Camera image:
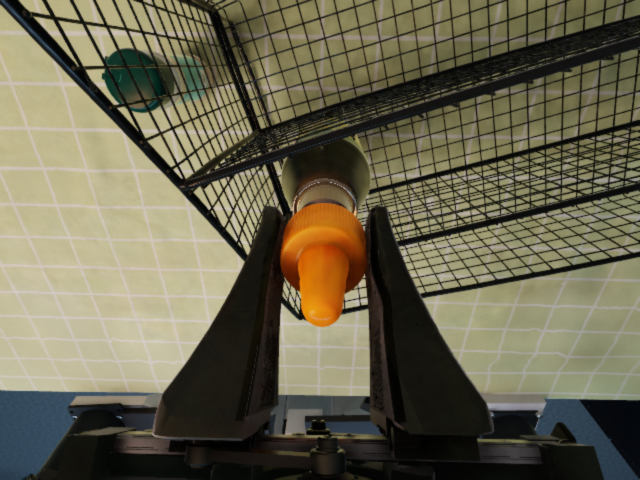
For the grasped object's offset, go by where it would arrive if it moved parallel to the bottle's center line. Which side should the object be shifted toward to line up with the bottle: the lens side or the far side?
the far side
